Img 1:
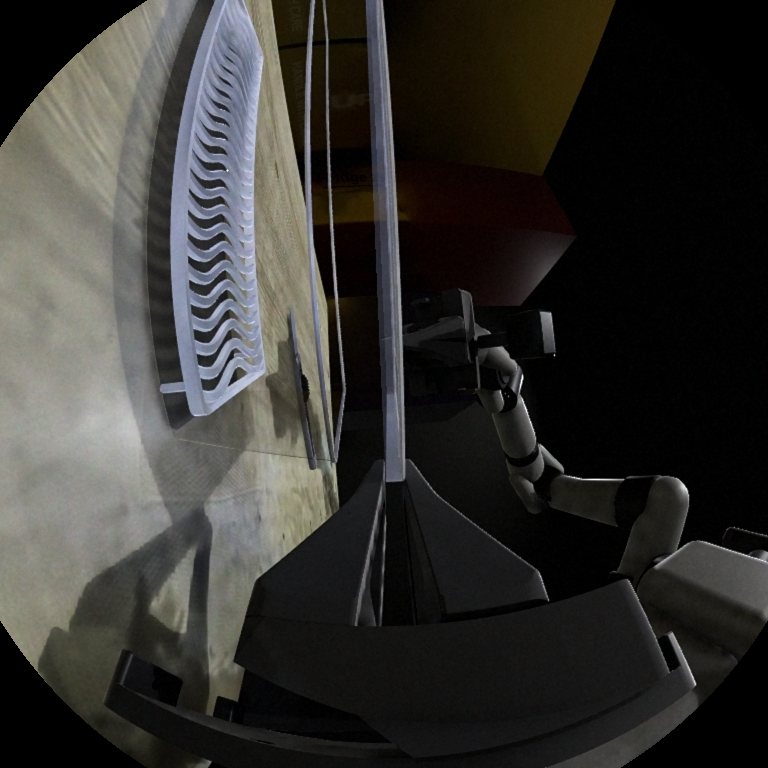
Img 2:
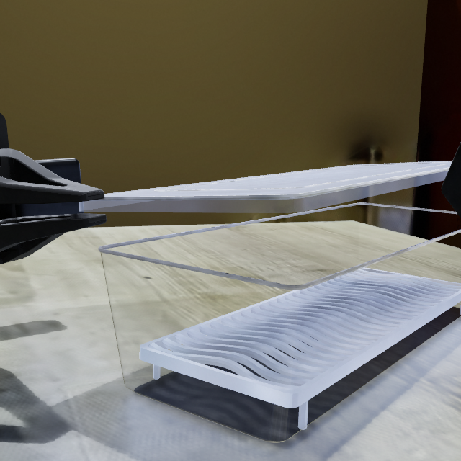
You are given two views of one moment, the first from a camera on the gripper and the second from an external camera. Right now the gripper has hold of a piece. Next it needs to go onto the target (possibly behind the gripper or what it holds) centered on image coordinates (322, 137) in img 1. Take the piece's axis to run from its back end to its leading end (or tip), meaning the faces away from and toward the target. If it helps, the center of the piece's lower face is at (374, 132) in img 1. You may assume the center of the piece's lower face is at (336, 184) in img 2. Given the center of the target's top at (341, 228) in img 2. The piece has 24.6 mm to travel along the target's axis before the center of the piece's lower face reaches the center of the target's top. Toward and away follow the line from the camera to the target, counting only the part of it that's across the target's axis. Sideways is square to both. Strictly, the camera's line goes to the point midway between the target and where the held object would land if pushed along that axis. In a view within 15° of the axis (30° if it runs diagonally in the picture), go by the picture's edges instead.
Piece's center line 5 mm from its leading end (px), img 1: (384, 131)
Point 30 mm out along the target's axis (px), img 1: (384, 134)
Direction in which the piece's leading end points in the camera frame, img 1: [-1.00, 0.04, 0.02]
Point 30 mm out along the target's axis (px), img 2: (345, 175)
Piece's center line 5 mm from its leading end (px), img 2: (336, 175)
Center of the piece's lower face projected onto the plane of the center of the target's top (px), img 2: (334, 227)
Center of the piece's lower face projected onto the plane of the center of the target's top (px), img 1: (321, 135)
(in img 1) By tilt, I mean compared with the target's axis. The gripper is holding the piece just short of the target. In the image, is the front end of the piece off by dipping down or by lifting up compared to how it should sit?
down
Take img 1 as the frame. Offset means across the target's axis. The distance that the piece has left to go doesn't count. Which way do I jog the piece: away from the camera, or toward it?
away
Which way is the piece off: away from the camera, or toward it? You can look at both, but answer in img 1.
toward
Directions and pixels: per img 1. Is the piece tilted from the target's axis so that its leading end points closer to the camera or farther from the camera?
Farther
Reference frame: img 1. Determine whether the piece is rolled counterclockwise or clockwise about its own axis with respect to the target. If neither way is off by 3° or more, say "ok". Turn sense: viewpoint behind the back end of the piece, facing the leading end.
ok
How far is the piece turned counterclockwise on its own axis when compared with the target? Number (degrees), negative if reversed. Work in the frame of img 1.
1
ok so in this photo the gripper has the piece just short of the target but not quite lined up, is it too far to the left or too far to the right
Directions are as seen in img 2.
too far to the left
